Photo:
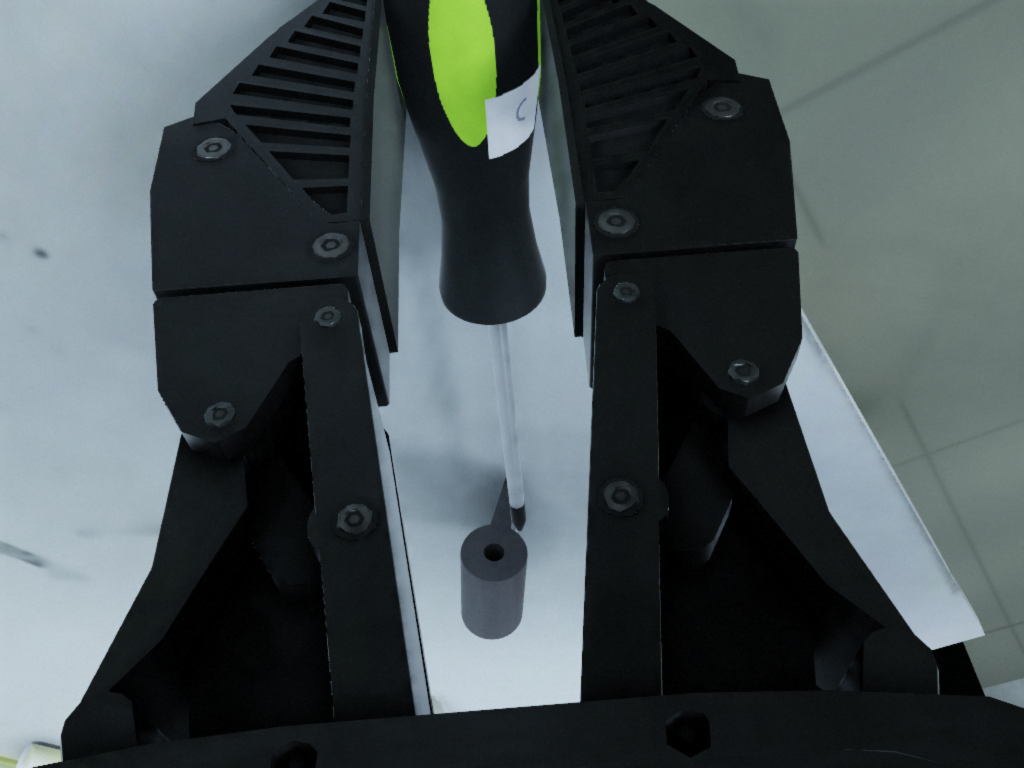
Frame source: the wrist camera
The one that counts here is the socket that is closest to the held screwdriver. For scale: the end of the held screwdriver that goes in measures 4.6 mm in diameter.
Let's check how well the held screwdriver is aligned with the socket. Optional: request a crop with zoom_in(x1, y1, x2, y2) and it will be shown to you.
zoom_in(450, 420, 610, 580)
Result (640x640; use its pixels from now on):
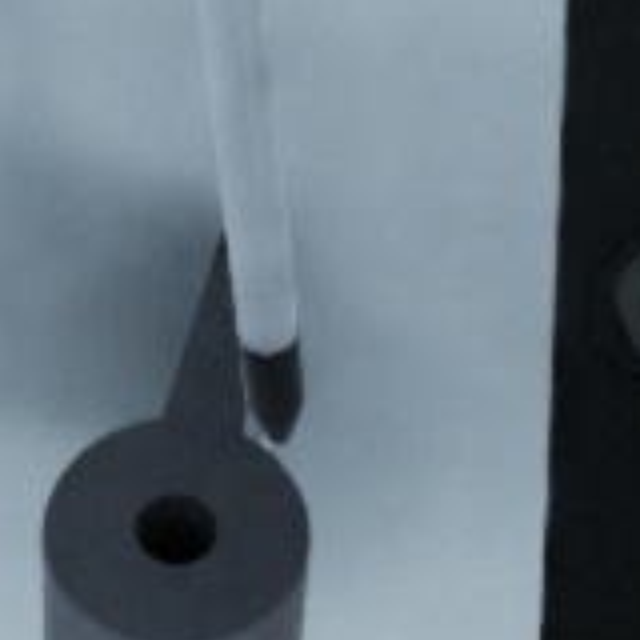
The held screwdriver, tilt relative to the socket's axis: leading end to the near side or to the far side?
Far side
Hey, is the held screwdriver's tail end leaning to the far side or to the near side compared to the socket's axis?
Near side
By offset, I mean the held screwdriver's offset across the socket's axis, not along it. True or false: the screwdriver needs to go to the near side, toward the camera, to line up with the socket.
False
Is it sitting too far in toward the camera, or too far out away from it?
Too far in toward the camera
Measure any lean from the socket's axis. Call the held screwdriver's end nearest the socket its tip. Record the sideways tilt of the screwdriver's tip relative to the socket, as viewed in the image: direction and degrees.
Right, 5.6°
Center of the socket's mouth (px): [176, 529]
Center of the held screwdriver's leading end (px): [279, 437]
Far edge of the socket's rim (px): [178, 493]
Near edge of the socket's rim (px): [174, 565]
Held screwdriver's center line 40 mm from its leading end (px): [245, 125]
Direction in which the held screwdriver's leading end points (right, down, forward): [0.06, 0.65, 0.75]
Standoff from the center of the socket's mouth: 16.5 mm
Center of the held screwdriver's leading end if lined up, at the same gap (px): [180, 414]
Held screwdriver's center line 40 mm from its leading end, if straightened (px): [303, 114]
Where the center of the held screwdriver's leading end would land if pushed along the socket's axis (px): [271, 551]
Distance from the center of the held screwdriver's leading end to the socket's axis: 7.8 mm
